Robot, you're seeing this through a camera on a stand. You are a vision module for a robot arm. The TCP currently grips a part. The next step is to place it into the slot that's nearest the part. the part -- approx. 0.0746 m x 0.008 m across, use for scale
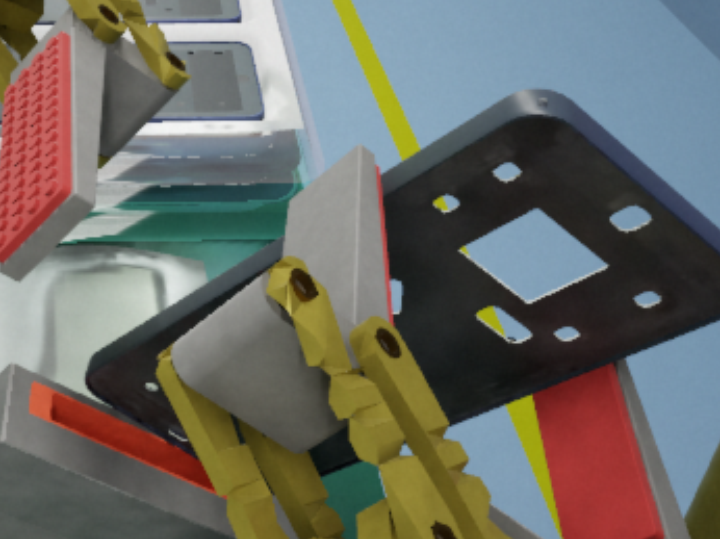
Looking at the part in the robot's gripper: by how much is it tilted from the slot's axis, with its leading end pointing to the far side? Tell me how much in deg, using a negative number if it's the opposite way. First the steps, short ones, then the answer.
If it were straight, the part would be seen about 49° from end-on
It's seen about 43° from end-on
Its back end leans 49 - 43 = 6° to the near side, so its leading end points to the far side
Final answer: 6

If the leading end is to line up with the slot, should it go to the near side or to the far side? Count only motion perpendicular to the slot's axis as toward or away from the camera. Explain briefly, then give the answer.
Leading end at (173, 432), slot at (155, 451)
Gap along the axis ≈ 8.8 mm
Pushed straight in, it lands at (155, 446)
Its miss has a component of 3.5 px to the far side
Scale that way ≈ 2.21 px/mm
Offset = 3.5 / 2.21 = 1.6 mm
Final answer: near side

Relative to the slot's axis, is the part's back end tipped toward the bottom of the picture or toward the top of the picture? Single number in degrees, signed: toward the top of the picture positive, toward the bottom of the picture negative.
-7

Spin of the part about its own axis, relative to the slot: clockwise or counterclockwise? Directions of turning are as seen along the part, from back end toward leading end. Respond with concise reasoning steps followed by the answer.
Across its leading end, its midline runs from (85, 378) to (255, 483)
Matched to the slot, that would run from (82, 391) to (256, 471)
So it's rolled about 7° clockwise
Final answer: clockwise
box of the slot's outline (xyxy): [49, 392, 251, 507]
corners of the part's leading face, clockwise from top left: (89, 367), (257, 472), (253, 495), (82, 390)
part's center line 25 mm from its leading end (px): (226, 406)
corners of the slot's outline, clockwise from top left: (52, 392), (249, 480), (251, 507), (49, 419)
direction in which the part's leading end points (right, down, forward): [-0.59, 0.46, 0.66]
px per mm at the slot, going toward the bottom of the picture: 3.4
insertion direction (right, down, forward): [-0.60, 0.59, 0.54]
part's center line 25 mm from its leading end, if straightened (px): (226, 393)
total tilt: 10°
